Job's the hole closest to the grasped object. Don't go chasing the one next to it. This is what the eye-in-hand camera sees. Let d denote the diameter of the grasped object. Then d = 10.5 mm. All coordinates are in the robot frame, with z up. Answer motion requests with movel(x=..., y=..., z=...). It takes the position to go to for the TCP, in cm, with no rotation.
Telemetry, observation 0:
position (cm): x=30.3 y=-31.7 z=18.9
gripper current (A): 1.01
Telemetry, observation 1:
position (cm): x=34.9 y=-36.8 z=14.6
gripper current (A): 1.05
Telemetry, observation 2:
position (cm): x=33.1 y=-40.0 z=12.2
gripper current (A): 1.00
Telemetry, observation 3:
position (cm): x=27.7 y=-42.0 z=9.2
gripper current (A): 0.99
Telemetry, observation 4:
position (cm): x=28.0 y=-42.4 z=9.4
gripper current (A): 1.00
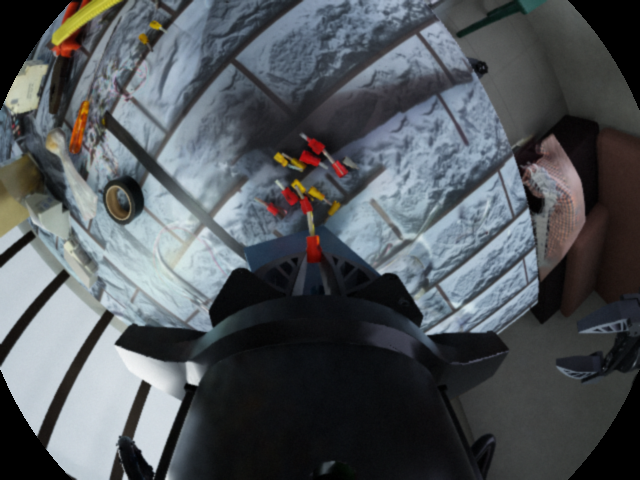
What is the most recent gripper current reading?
1.00 A
